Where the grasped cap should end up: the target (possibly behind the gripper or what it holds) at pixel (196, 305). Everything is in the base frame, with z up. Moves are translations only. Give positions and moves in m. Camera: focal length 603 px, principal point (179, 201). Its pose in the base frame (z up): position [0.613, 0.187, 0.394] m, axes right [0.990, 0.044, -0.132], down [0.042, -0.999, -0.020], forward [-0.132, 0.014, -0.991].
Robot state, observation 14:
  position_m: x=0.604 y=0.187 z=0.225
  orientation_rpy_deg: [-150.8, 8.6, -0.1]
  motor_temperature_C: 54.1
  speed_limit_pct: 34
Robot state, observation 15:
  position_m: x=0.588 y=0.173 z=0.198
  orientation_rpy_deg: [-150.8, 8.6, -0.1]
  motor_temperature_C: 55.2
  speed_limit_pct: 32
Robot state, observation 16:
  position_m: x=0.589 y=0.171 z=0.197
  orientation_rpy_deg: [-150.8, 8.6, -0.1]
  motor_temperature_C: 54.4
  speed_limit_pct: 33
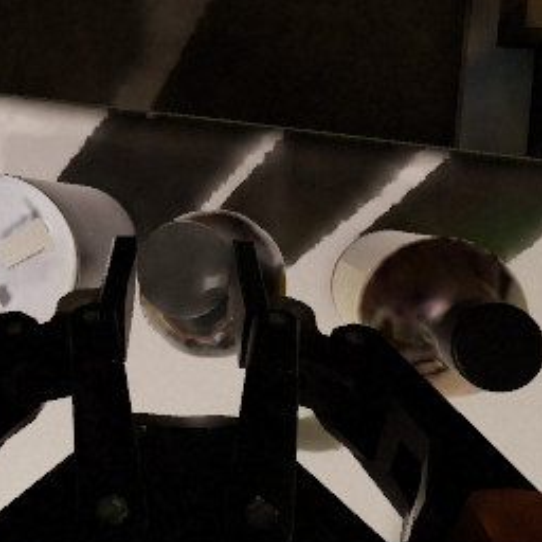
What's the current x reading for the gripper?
0.589 m
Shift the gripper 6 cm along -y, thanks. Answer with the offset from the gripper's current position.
x=0.000 y=-0.060 z=0.000
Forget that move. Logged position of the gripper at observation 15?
x=0.588 y=0.173 z=0.198
